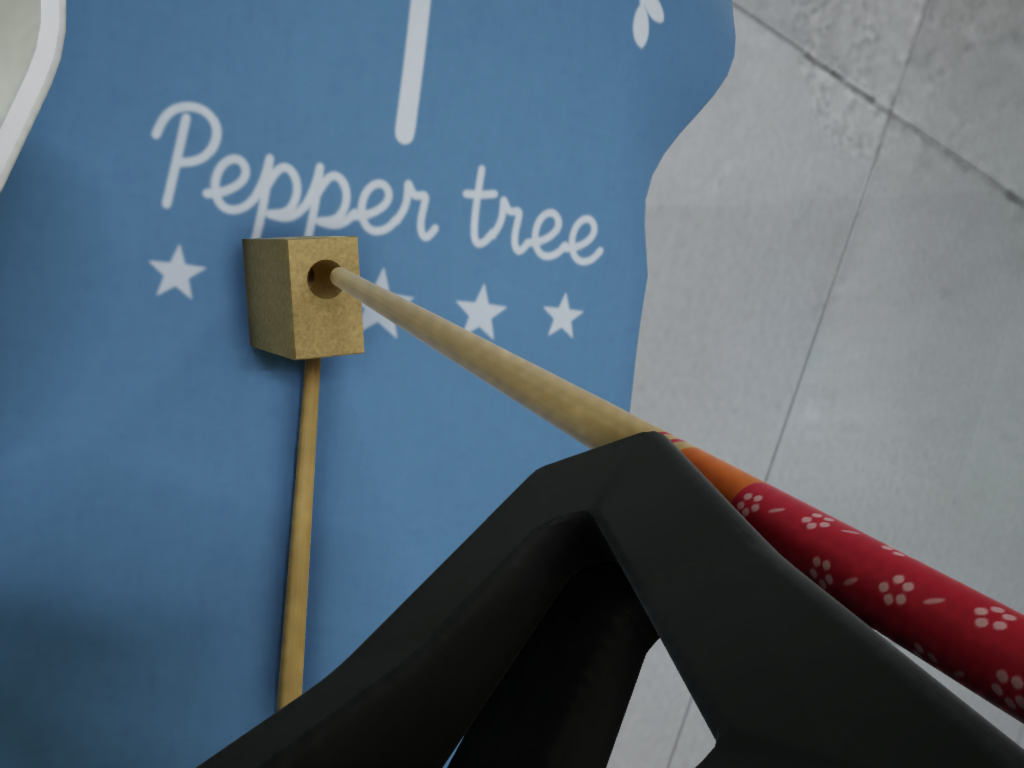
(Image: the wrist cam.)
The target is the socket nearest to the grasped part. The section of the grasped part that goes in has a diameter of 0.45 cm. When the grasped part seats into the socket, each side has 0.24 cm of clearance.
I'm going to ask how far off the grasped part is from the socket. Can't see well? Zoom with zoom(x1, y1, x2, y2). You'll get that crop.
zoom(250, 210, 380, 340)
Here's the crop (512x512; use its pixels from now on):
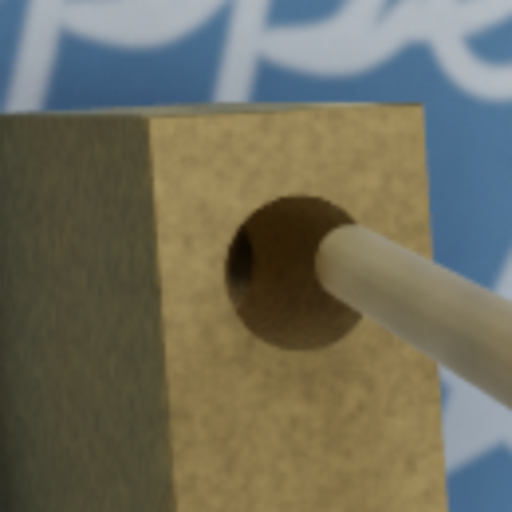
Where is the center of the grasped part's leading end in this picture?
(349, 261)
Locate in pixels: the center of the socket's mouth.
(300, 273)
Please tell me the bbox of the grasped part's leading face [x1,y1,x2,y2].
[312, 223, 386, 298]
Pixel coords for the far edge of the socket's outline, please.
(374, 280)
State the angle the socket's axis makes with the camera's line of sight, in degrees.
19
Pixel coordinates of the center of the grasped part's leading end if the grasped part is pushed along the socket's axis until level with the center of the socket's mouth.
(273, 254)
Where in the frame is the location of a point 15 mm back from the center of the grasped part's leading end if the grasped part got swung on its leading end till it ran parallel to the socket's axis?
(445, 270)
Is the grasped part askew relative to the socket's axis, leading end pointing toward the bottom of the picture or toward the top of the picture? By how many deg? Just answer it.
6° up
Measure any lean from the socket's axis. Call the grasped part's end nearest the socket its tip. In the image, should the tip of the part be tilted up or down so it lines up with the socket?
down
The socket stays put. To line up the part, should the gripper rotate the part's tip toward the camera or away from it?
Rotate the tip 6° toward the camera.
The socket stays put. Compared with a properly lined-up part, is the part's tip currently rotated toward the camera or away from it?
The tip is rotated 6° away from the camera.
